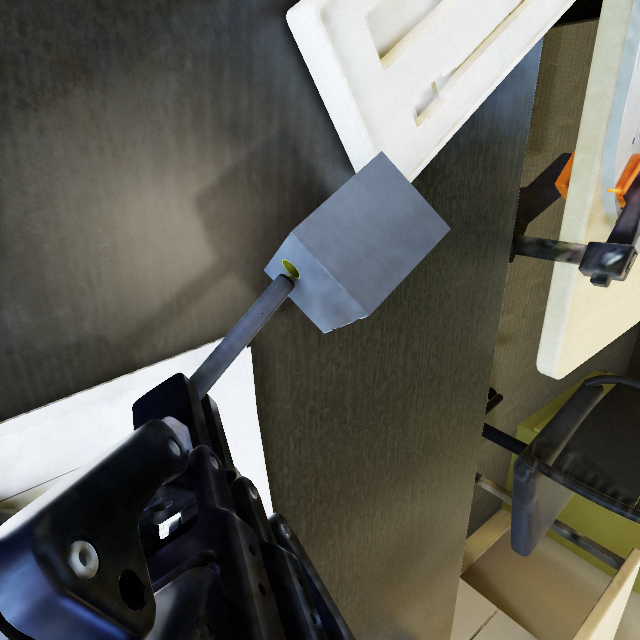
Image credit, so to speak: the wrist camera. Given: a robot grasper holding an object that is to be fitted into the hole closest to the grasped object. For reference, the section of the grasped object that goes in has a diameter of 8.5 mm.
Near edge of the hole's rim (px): (294, 266)
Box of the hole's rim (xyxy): [282, 260, 299, 277]
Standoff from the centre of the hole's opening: 2 mm
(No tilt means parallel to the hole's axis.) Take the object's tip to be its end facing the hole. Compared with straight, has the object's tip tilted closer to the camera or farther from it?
Farther from the camera.
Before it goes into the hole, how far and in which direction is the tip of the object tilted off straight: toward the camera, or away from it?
5.4° away from the camera
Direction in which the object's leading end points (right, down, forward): [0.56, -0.73, 0.39]
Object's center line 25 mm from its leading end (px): (252, 321)
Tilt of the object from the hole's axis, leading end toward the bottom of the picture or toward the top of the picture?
Up
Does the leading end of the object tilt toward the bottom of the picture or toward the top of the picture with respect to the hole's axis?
Up
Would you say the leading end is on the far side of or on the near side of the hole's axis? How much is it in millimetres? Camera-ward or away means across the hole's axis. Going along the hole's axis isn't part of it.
3 mm to the far side
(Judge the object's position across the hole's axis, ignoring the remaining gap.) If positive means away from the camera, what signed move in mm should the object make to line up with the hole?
-3 mm
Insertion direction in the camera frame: [0.67, -0.68, 0.32]
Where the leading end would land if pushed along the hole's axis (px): (293, 274)
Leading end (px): (290, 277)
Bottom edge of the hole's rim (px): (298, 277)
